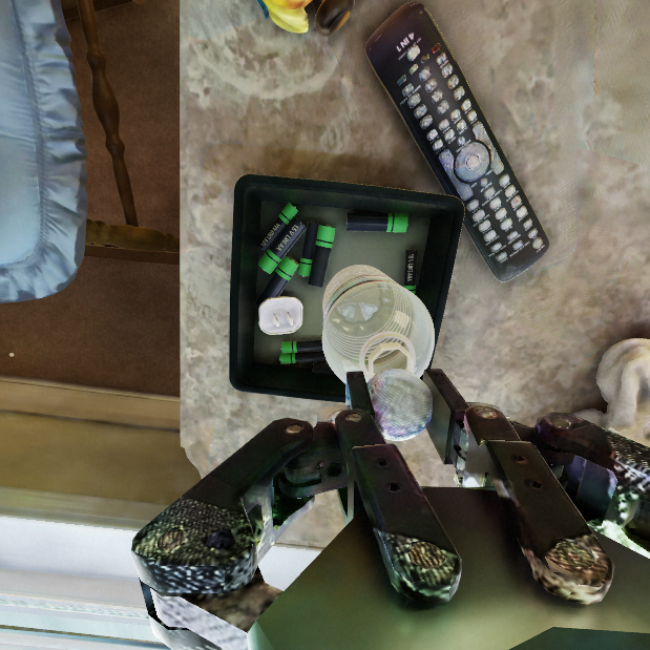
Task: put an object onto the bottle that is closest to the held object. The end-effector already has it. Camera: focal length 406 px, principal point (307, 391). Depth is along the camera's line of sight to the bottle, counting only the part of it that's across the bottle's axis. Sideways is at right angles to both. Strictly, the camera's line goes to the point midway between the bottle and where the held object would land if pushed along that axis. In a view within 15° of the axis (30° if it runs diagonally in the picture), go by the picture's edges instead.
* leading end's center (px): (393, 401)
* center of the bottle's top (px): (391, 367)
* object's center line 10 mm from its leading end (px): (399, 408)
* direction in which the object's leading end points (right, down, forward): [0.02, -0.22, 0.97]
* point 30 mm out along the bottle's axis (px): (403, 391)
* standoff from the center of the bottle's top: 32.9 mm
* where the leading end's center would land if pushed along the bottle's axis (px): (382, 373)
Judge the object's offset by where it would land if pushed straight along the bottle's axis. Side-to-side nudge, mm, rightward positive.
5.1 mm
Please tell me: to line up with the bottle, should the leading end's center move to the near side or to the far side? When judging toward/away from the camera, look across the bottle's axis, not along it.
near side
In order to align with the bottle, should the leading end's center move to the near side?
yes
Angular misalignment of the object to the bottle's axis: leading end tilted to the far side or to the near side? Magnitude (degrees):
far side, 8 degrees
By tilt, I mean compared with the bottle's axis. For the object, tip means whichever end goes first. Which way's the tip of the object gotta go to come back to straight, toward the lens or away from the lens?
Toward
